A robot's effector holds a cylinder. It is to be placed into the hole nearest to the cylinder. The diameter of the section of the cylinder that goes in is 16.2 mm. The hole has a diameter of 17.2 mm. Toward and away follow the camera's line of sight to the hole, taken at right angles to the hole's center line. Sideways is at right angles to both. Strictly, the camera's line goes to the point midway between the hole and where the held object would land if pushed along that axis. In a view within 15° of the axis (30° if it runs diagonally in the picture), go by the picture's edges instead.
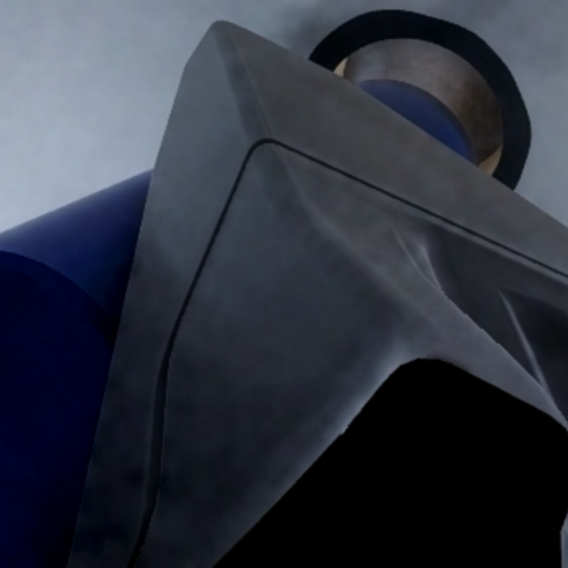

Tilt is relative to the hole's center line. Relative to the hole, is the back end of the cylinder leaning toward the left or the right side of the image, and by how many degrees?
Toward the left side, 11 degrees
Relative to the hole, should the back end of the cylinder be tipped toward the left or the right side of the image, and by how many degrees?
Toward the right side, 11 degrees
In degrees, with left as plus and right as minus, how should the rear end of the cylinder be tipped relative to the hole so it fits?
-11°
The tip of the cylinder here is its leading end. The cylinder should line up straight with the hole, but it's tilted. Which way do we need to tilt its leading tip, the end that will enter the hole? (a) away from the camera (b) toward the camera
b
